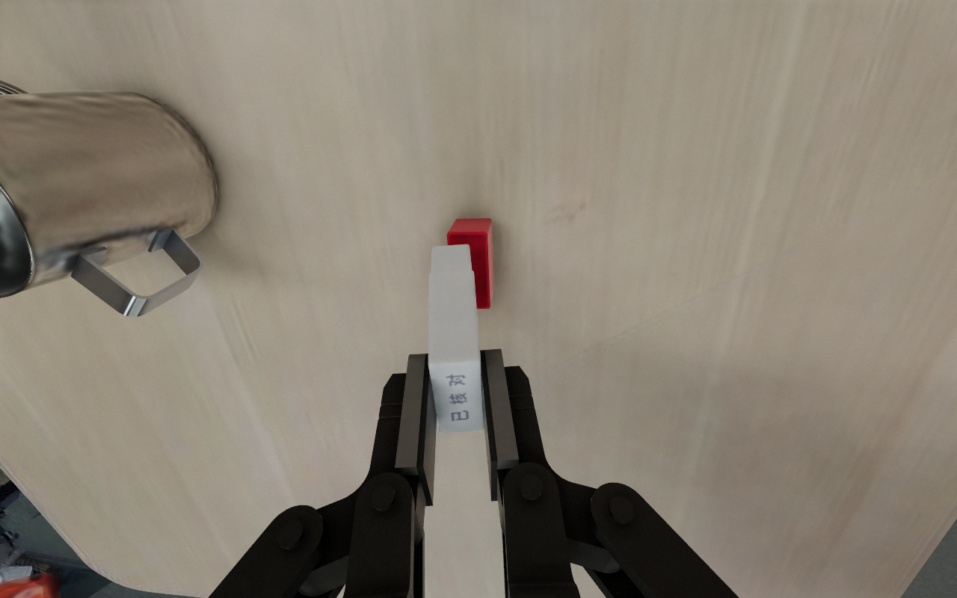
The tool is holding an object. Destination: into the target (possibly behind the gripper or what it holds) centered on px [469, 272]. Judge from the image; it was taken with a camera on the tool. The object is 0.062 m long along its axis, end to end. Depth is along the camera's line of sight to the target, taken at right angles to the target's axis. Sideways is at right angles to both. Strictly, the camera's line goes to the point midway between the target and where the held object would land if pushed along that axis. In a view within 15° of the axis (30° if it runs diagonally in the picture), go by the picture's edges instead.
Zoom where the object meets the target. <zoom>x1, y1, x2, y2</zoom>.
<zoom>290, 190, 570, 470</zoom>
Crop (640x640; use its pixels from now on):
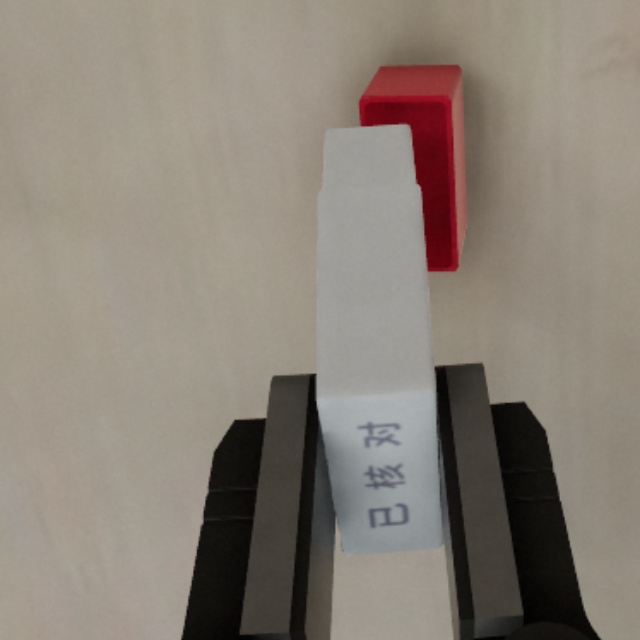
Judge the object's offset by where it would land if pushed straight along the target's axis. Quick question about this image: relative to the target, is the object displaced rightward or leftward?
It's displaced leftward.
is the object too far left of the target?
yes
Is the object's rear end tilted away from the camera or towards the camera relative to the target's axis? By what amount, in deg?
7° away
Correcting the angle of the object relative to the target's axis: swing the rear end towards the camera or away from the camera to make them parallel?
towards
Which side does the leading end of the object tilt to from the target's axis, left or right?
left
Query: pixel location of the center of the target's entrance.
(410, 188)
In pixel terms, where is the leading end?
(374, 206)
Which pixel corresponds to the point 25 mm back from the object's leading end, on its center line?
(378, 295)
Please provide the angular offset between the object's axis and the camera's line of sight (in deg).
36
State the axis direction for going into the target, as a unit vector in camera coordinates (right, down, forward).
[0.12, -0.45, 0.88]
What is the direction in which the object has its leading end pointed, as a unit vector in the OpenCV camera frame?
[-0.07, -0.62, 0.78]
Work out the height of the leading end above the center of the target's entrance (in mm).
10
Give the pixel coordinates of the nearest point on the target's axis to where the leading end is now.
(402, 208)
